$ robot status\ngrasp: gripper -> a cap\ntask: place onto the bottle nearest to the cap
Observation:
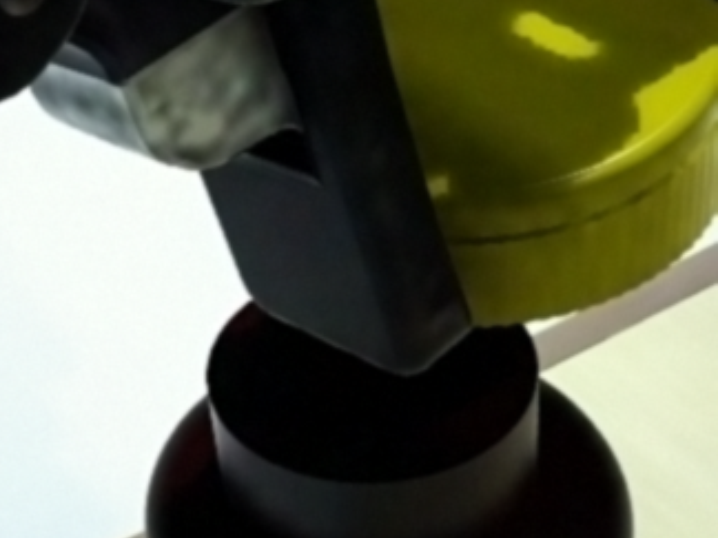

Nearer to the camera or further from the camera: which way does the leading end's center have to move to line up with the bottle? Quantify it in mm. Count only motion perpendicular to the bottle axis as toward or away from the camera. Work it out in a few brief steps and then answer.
Leading end at (485, 171), bottle at (366, 364)
Gap along the axis ≈ 19.5 mm
Pushed straight on, it lands at (486, 324)
Its miss has a component of 37.4 px further from the camera
Scale that way ≈ 6.79 px/mm
Offset = 37.4 / 6.79 = 5.5 mm
Answer: 5.5 mm nearer
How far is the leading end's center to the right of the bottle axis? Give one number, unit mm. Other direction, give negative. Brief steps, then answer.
Leading end at (485, 171), bottle at (366, 364)
Gap along the axis ≈ 19.5 mm
Pushed straight on, it lands at (486, 324)
Its miss has a component of 121.9 px to the right
Scale that way ≈ 10.49 px/mm
Offset = 121.9 / 10.49 = 11.6 mm
Answer: 11.6
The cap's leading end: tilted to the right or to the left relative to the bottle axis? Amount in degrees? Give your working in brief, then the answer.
Leading end at (485, 171)
10 mm back along its center line: (478, 88)
If it were straight, that would be at (485, 82)
The difference has a component of 6.9 px to the left
At about 12.04 px/mm, that's 6.9 / 12.04 = 0.6 mm
Its rear end leans asin(0.6 / 10) = 3° that way, so its leading end points to the right
Answer: 3° right
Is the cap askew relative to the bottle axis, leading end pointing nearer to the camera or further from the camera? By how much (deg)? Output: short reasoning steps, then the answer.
If it were straight, the cap would be seen about 52° from end-on
It's seen about 48° from end-on
Its rear end leans 52 - 48 = 4° nearer to the camera, so its leading end points further from the camera
Answer: 4° further
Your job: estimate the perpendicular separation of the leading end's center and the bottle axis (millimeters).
12.9
